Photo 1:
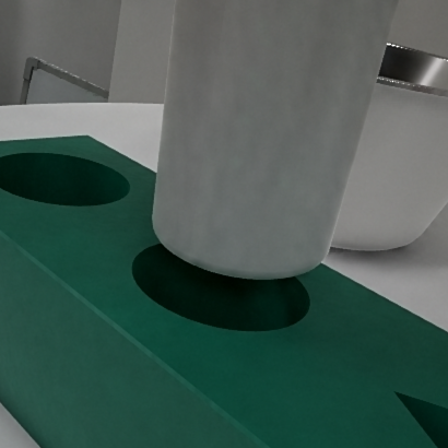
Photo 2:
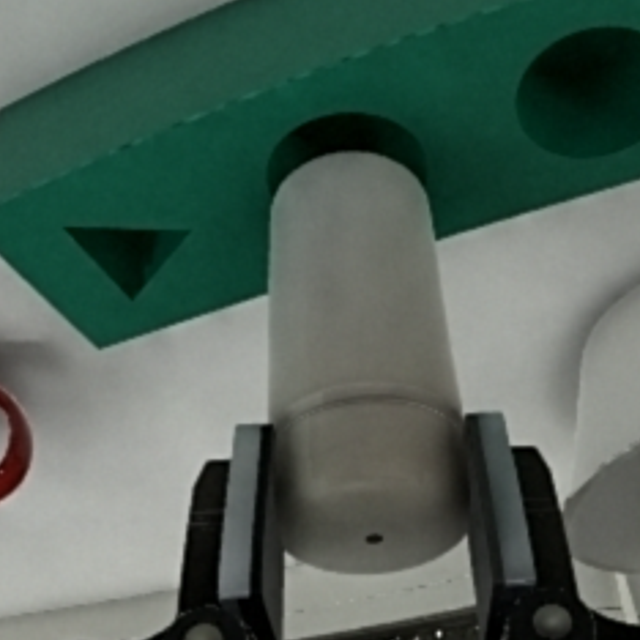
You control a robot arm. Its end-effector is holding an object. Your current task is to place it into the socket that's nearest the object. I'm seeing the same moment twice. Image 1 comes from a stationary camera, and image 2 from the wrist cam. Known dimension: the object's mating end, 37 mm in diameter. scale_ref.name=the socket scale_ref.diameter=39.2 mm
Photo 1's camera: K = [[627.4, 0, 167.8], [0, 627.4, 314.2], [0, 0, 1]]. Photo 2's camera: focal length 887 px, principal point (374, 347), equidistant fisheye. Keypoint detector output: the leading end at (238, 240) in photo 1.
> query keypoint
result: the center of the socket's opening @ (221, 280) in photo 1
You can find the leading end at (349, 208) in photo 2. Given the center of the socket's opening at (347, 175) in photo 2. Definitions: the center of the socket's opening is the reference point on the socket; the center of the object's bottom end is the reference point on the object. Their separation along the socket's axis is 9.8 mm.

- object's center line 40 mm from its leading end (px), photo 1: (277, 35)
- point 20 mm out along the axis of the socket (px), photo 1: (242, 194)
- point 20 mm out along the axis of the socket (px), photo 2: (352, 235)
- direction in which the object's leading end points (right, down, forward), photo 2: [-0.06, -0.76, 0.65]
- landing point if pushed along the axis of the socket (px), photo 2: (347, 180)
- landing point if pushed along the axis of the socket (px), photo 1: (228, 280)

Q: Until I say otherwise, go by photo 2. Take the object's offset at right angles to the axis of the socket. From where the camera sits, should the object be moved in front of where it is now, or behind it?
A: in front

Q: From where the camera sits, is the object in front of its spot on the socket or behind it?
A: behind

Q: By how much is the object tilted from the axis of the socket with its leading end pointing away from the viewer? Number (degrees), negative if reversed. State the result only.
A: 4

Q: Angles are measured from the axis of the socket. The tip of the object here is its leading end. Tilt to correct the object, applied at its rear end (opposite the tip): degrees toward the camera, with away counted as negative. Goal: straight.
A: -4°

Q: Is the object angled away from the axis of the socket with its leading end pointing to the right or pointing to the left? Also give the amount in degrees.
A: 0 degrees
